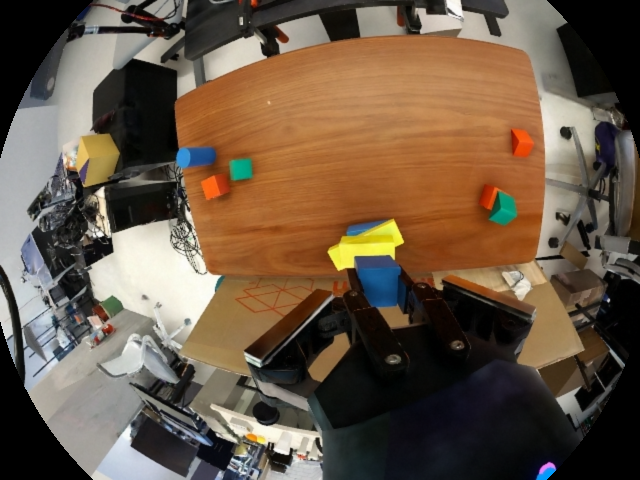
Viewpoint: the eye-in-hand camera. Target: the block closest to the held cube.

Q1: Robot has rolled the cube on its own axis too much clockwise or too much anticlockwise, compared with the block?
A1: clockwise
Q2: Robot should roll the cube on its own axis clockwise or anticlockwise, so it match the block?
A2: anticlockwise
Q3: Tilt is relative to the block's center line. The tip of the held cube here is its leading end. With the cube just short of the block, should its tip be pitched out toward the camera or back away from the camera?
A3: Out toward the camera
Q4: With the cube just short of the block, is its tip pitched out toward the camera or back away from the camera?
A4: Back away from the camera
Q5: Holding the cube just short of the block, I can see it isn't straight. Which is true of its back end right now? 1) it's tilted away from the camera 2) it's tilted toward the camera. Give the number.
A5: 2
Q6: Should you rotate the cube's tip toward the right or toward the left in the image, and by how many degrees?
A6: Toward the right, 10.8°
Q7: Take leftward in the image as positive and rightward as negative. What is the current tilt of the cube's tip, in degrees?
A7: 10.8°
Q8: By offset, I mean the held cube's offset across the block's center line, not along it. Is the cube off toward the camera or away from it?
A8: toward
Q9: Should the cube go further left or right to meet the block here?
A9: left
